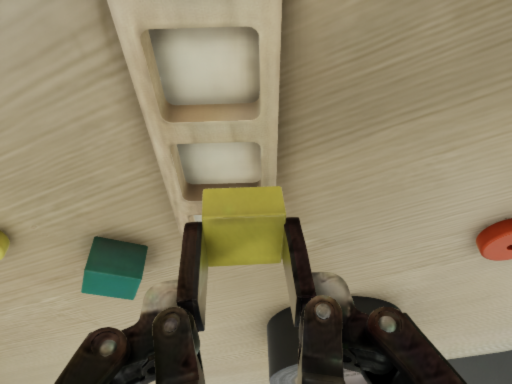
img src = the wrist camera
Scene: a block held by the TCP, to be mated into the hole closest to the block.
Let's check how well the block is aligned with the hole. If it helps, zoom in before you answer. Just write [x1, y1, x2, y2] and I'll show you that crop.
[120, 20, 360, 260]
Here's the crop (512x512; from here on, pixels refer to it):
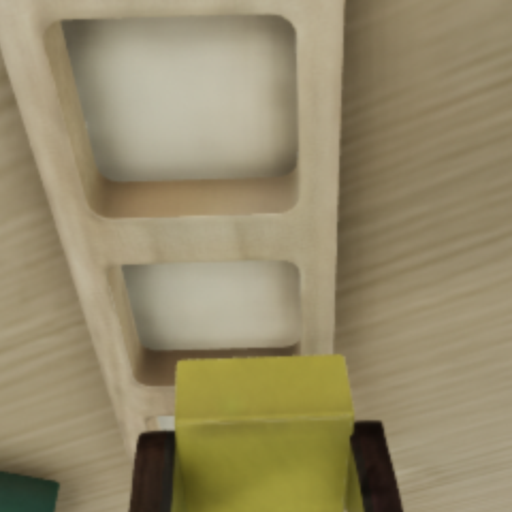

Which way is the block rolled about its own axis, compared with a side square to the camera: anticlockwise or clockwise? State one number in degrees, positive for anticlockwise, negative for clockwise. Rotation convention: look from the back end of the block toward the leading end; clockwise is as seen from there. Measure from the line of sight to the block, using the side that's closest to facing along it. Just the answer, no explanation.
-2

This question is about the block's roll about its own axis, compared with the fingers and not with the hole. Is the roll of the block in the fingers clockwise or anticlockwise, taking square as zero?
clockwise

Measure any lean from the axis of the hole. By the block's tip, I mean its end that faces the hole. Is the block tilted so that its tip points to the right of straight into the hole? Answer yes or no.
no

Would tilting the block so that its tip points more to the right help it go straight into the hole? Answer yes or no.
yes

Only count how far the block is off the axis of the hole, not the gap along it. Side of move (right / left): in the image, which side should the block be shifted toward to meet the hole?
Left

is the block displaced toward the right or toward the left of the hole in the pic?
toward the right

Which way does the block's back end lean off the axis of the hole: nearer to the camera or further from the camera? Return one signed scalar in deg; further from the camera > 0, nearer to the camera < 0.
-7

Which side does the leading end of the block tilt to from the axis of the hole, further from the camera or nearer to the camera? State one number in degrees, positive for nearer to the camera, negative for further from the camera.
-7

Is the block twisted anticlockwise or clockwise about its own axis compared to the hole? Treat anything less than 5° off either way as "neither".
neither

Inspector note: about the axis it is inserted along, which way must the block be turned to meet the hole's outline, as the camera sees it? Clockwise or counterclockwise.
counterclockwise
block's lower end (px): (261, 411)
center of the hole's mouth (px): (211, 329)
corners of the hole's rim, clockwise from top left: (103, 265), (300, 260), (302, 383), (135, 387)
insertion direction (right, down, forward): [-0.02, -0.76, 0.64]
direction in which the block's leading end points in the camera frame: [-0.08, -0.68, 0.73]
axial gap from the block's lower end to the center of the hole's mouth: 22.5 mm
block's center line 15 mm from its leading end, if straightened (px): (261, 474)
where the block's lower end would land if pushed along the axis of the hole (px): (261, 329)
